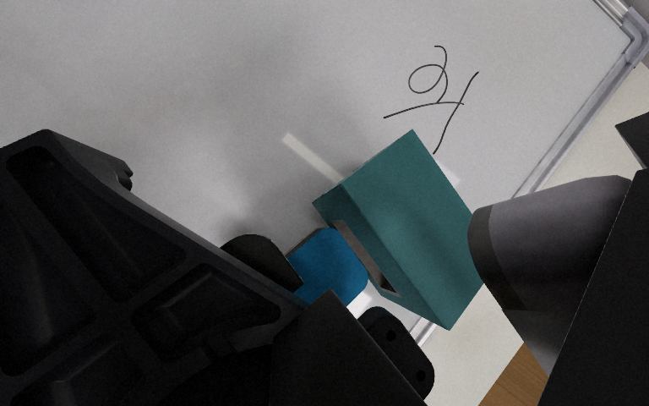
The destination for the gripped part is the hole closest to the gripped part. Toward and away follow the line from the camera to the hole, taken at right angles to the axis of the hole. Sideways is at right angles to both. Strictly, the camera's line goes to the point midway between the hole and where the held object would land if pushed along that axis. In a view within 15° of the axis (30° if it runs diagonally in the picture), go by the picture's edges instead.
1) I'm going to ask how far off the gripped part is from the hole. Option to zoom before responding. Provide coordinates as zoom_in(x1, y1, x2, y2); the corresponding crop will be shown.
zoom_in(290, 170, 450, 330)
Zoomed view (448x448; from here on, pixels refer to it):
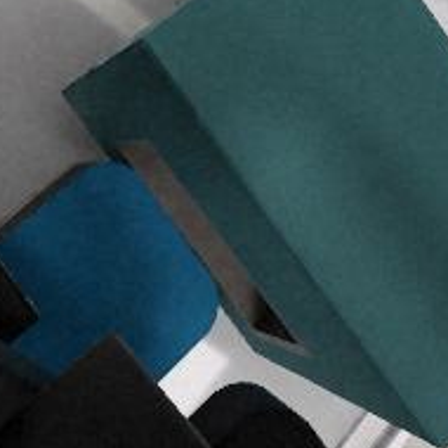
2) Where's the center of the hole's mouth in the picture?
[206, 244]
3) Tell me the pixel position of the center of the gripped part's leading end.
[164, 222]
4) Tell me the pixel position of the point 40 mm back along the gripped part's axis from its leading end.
[39, 333]
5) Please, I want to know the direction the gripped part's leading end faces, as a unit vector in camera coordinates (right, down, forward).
[0.76, -0.56, 0.33]
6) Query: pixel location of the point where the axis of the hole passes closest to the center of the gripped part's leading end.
[206, 244]
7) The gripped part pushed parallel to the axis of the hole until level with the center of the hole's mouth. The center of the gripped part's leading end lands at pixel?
[163, 222]
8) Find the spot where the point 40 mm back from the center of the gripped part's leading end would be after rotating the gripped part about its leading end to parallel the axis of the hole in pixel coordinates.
[41, 335]
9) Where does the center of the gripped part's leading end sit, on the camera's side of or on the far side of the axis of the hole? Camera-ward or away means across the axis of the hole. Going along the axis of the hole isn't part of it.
far side
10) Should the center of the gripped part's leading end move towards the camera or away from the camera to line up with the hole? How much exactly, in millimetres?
towards, 14.5 mm
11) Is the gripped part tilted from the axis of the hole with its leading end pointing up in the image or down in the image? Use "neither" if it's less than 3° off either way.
neither
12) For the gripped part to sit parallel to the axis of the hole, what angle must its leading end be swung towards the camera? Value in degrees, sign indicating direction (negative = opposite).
1
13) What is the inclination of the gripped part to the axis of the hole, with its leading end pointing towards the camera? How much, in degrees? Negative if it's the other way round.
-1
